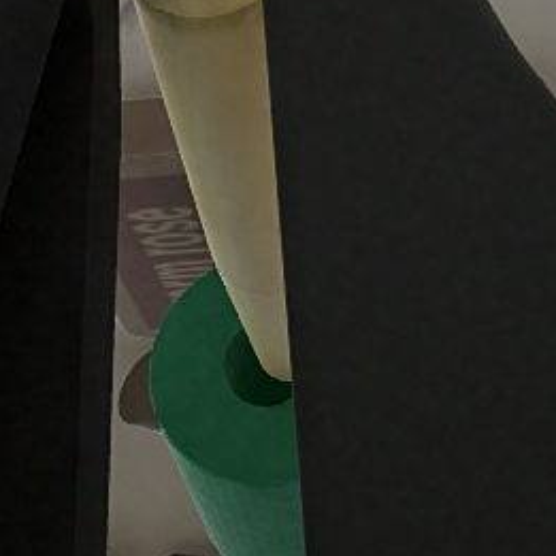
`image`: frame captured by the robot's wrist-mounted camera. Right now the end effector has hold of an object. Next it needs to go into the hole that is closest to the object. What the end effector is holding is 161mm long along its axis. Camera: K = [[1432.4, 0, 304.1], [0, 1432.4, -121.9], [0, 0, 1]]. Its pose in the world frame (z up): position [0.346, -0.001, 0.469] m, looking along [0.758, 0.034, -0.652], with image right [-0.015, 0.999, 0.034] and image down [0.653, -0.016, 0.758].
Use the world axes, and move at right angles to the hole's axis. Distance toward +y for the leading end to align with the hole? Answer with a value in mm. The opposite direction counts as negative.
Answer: -4.5

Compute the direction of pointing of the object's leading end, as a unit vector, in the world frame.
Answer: [0.99, 0.09, -0.08]

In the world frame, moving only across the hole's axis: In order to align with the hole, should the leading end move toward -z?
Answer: Yes

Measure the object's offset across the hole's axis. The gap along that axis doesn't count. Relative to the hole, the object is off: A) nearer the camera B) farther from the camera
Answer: A

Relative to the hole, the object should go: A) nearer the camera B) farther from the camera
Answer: B

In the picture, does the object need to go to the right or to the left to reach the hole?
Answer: It needs to go to the left.

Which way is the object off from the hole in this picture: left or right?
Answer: right

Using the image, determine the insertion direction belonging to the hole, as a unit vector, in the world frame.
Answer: [1.00, 0.10, 0.00]

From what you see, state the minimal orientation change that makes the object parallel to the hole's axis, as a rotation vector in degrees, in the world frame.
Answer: [0, -5, 0]

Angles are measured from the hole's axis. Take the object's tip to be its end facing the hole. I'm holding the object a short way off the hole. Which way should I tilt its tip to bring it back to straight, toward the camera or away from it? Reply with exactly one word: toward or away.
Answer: toward

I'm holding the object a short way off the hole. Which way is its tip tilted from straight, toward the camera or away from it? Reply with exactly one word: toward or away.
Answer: away
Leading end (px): (290, 350)
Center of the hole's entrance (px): (266, 363)
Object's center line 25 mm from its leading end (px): (269, 266)
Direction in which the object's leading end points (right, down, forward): [0.07, 0.59, 0.81]
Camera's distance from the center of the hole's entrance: 18.3 cm
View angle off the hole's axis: 23°
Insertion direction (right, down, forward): [0.08, 0.65, 0.76]
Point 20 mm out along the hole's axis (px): (247, 292)
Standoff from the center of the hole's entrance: 18.2 mm
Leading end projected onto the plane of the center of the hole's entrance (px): (304, 412)
